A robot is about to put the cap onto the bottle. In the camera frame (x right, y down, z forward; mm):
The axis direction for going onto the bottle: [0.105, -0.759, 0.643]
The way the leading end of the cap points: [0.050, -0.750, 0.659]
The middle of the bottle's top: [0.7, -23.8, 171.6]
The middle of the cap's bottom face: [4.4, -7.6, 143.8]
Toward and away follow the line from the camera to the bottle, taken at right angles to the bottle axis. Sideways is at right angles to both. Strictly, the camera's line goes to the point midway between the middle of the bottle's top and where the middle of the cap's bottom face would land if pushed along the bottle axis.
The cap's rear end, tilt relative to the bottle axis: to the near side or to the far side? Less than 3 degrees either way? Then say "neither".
neither
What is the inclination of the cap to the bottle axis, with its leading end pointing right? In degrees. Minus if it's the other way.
-3
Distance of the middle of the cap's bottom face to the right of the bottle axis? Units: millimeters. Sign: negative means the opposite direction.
6.0
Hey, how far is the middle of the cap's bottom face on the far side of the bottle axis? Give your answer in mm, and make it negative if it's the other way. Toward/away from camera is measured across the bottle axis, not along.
-11.3
